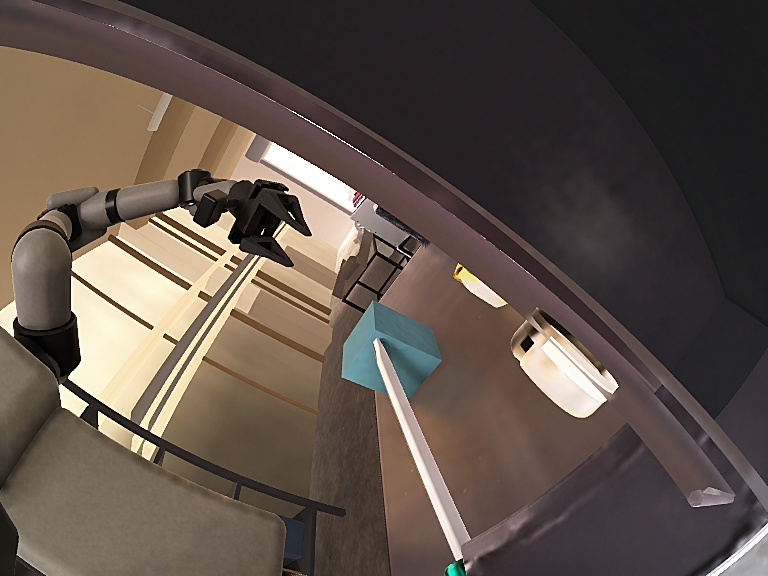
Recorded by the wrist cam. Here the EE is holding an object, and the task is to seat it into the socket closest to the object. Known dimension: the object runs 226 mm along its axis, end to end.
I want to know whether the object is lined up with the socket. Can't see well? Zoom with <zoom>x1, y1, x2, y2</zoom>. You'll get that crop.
<zoom>300, 280, 400, 380</zoom>
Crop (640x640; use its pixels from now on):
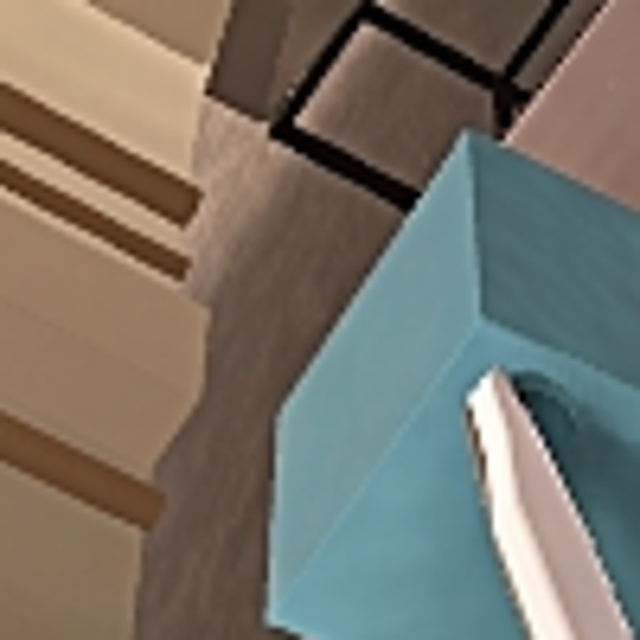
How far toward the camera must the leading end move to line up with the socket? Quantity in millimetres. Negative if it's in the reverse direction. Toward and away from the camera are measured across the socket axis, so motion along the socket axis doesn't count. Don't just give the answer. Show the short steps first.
Leading end at (480, 389), socket at (521, 431)
Gap along the axis ≈ 4.8 mm
Pushed straight in, it lands at (478, 360)
Its miss has a component of 74.9 px toward the camera
Scale that way ≈ 8.43 px/mm
Offset = 74.9 / 8.43 = 8.9 mm
Answer: -8.9
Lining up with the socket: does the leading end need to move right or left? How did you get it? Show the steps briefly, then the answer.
Leading end at (480, 389), socket at (521, 431)
Gap along the axis ≈ 4.8 mm
Pushed straight in, it lands at (478, 360)
Its miss has a component of 36.7 px left
Scale that way ≈ 10.45 px/mm
Offset = 36.7 / 10.45 = 3.5 mm
Answer: right
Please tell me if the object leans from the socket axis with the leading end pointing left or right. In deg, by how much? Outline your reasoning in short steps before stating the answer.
Leading end at (480, 389)
20 mm back along its center line: (528, 519)
If it were straight, that would be at (489, 525)
The difference has a component of 38.8 px right
At about 11.77 px/mm, that's 38.8 / 11.77 = 3.3 mm
Its rear end leans asin(3.3 / 20) = 9° that way, so its leading end points left
Answer: 9 deg left
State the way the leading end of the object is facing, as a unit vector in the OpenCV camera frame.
[-0.23, -0.43, 0.88]
